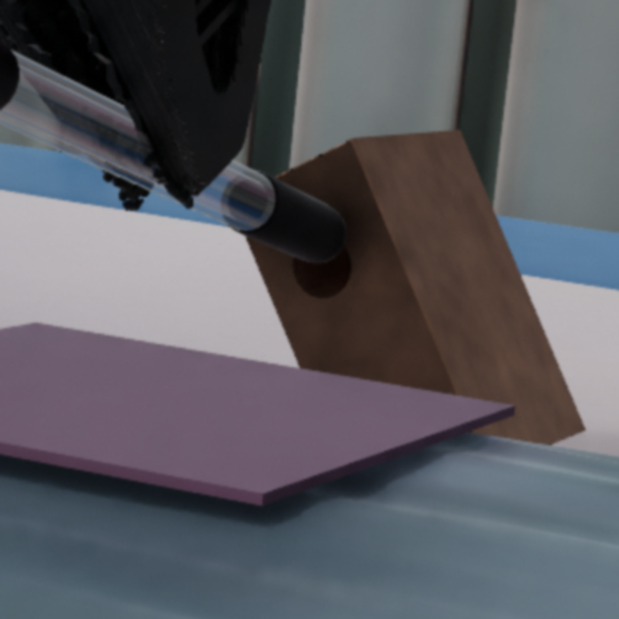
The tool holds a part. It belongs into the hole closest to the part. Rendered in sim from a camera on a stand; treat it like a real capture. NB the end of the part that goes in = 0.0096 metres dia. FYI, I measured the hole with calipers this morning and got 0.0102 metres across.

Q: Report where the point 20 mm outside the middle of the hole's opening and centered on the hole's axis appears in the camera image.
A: [266, 276]

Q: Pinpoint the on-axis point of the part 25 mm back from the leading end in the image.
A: [258, 205]

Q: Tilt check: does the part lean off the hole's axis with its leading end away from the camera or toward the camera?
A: away

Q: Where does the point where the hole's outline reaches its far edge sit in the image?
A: [293, 270]

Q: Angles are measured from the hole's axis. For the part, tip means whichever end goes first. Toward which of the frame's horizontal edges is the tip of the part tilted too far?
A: Toward the bottom edge

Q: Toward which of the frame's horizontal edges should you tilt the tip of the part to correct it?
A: Toward the top edge

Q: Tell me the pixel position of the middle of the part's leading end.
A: [322, 236]

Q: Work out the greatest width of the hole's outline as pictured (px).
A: 64 px

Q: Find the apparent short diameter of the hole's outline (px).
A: 58 px

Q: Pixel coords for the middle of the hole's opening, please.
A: [321, 266]

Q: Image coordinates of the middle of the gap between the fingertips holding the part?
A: [178, 172]

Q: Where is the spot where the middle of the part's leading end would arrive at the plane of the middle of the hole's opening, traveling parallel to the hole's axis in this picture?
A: [325, 235]

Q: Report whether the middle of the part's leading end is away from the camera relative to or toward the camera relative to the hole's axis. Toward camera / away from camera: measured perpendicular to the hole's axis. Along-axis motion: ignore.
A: toward

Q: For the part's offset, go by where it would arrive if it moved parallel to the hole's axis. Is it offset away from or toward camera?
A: Toward

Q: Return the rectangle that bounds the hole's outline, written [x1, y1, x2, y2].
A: [293, 234, 350, 298]

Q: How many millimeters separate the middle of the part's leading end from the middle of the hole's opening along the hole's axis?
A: 1.1 mm

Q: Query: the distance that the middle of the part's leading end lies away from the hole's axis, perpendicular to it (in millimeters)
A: 4.9 mm
